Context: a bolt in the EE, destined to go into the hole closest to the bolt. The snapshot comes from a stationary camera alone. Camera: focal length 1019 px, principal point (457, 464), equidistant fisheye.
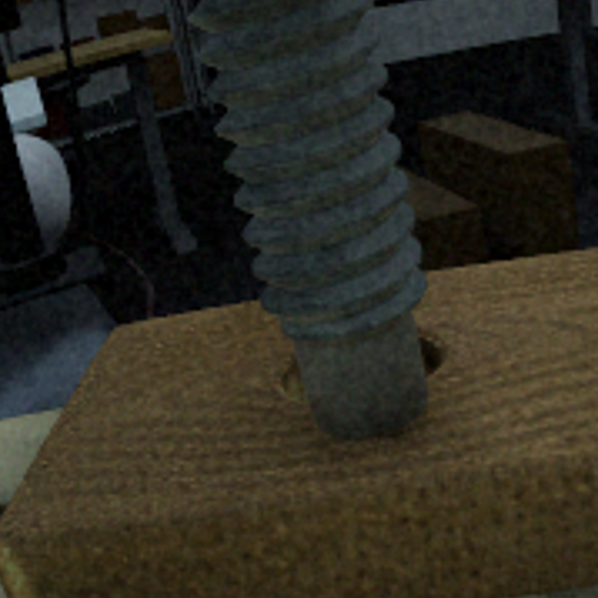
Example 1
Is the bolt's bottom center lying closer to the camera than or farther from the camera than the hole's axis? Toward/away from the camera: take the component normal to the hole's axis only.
closer
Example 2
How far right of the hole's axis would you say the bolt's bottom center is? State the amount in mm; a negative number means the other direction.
+0.2
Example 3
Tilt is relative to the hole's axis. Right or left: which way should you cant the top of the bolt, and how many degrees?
Right, 2 degrees
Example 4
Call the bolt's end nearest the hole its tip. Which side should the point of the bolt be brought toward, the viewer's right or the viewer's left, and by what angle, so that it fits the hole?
The viewer's left, 2°
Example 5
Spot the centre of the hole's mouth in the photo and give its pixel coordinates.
(359, 362)
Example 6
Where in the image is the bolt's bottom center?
(372, 411)
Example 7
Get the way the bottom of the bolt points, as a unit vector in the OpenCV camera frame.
[0.16, 0.83, 0.54]
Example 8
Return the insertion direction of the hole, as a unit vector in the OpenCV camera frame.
[0.14, 0.85, 0.50]
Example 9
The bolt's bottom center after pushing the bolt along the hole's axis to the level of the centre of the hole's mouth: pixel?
(373, 415)
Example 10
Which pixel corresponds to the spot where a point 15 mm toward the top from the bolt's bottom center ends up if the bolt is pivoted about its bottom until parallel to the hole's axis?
(333, 210)
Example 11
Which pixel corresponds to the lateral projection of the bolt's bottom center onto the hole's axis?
(359, 358)
